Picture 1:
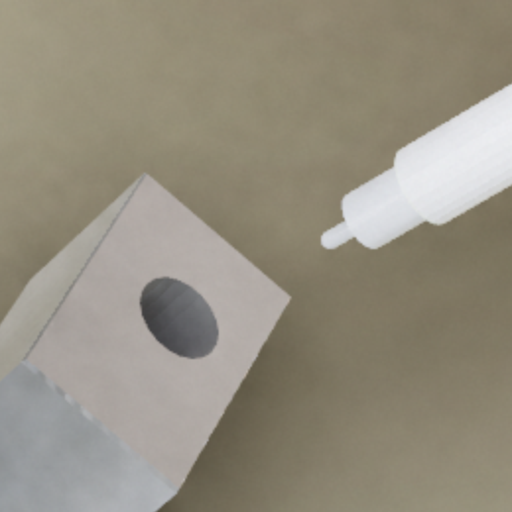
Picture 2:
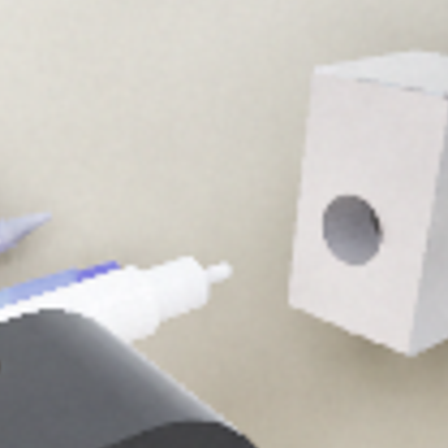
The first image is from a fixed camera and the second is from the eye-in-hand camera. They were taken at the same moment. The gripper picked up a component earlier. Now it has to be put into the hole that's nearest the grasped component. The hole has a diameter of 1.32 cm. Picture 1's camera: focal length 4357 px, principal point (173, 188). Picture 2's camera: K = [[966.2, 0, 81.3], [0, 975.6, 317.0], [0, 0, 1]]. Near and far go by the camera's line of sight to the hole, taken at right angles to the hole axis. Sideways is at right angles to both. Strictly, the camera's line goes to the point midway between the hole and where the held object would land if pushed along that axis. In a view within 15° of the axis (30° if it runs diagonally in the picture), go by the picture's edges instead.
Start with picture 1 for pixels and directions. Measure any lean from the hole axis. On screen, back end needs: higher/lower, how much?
Higher, 10°
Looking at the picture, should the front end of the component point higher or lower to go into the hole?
lower
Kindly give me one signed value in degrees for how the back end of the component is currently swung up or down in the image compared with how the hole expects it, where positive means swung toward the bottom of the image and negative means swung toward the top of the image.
+10°
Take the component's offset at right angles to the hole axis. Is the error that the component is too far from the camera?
Yes
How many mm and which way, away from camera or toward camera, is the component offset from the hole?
5 mm away from the camera.
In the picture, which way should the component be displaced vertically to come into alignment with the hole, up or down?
Up
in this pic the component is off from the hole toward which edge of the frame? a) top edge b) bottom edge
b
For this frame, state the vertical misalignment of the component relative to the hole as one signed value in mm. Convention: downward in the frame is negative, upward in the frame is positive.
-6 mm
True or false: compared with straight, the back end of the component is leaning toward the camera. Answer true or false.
false
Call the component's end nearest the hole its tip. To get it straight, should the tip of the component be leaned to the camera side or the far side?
Lean it 10° to the far side.
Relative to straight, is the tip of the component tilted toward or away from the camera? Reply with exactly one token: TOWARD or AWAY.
TOWARD
